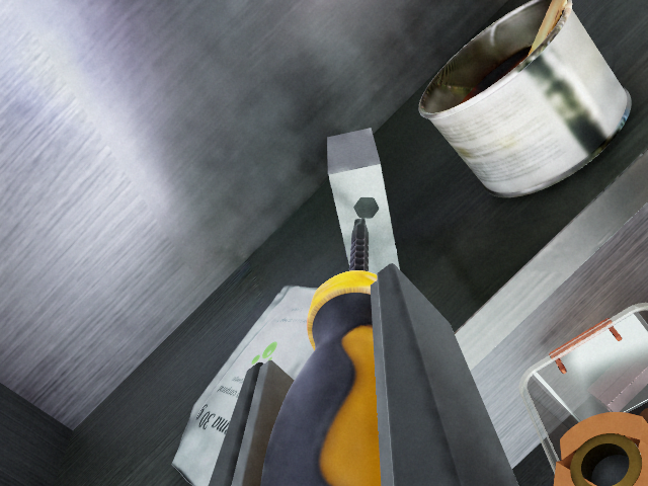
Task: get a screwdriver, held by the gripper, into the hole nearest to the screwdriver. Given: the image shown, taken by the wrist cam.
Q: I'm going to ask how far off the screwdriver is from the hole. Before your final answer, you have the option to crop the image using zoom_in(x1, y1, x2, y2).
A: zoom_in(300, 170, 410, 280)
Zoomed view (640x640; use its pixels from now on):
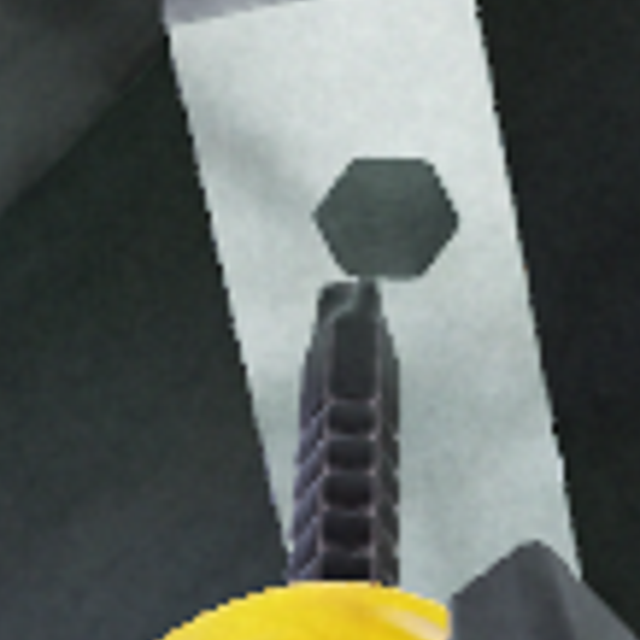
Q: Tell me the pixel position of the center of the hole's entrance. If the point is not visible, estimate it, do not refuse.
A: (387, 218)
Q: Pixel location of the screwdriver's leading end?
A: (354, 285)
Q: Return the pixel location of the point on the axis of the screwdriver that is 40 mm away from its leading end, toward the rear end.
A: (346, 543)
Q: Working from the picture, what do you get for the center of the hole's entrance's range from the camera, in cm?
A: 21.9 cm
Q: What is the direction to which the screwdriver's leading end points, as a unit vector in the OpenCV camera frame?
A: [0.07, -0.39, 0.92]
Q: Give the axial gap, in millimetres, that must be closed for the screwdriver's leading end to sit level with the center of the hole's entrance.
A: 5 mm
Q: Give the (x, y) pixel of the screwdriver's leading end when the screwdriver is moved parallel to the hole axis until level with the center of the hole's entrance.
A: (350, 256)
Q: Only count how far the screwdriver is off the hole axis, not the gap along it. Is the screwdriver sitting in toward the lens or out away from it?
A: out
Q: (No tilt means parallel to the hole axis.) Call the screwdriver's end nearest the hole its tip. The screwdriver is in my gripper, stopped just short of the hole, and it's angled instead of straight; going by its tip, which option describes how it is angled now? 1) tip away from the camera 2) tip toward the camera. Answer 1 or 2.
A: 1
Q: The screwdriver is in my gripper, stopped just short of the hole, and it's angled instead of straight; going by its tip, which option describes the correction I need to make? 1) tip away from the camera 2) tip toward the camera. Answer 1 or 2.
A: 2
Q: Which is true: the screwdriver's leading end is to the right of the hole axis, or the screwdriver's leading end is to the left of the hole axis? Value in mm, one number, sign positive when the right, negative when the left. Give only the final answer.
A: -3
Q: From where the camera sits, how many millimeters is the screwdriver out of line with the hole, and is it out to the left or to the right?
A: 3 mm, to the left
